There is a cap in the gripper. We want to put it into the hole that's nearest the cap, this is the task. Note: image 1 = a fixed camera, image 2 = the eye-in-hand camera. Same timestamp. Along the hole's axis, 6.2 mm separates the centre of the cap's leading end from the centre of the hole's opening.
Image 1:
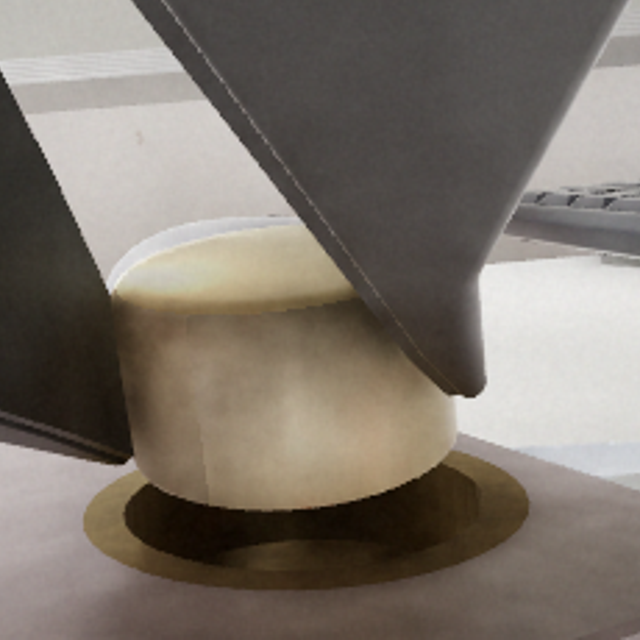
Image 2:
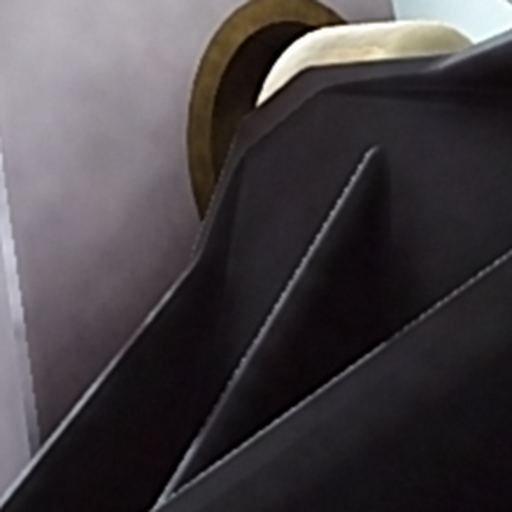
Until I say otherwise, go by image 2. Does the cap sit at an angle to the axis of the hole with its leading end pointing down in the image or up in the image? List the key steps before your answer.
Leading end at (338, 148)
10 mm back along its center line: (398, 149)
If it were straight, that would be at (402, 140)
The difference has a component of 8.4 px down in the image
At about 8.61 px/mm, that's 8.4 / 8.61 = 1.0 mm
Its back end leans asin(1.0 / 10) = 6° that way, so its leading end points up in the image
So: Up
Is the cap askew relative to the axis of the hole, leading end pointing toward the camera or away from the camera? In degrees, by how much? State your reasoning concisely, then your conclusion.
If it were straight, the cap would be seen about 50° from end-on
It's seen about 45° from end-on
Its back end leans 50 - 45 = 5° toward the camera, so its leading end points away from the camera
So: 5 degrees away
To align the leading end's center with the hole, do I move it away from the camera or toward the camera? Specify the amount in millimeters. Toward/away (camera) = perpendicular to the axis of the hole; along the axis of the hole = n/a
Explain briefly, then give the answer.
Image 2: leading end at (338, 148), hole at (303, 149)
Image 1: leading end at (292, 435), hole at (299, 498)
Let g be the gap along the axis, d the offset away from image 2's camera, and s the offset downward in image 2
s ≈ 0.5 mm
In image 2 it looks 4.4 mm out along the axis: 0.75 g + 0.66 d = 4.4
In image 1 it looks -0.2 mm across the axis (right is positive): 0.9 d + 0.43 s = -0.2
Solving: g = 6.3 mm, d = -0.5 mm
So: 0.5 mm away
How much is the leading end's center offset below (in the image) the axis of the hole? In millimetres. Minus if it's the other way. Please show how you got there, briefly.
Leading end at (338, 148), hole at (303, 149)
Gap along the axis ≈ 6.2 mm
Pushed straight in, it lands at (302, 153)
Its miss has a component of 3.7 px down in the image
Scale that way ≈ 8.01 px/mm
Offset = 3.7 / 8.01 = 0.5 mm
So: 0.5
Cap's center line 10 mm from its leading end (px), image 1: (279, 332)
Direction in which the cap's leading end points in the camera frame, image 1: [0.14, 0.98, 0.13]
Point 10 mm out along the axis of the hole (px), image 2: (364, 141)
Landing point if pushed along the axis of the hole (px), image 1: (298, 501)
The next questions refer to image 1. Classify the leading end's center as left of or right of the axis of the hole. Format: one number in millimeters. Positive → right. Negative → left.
-0.2
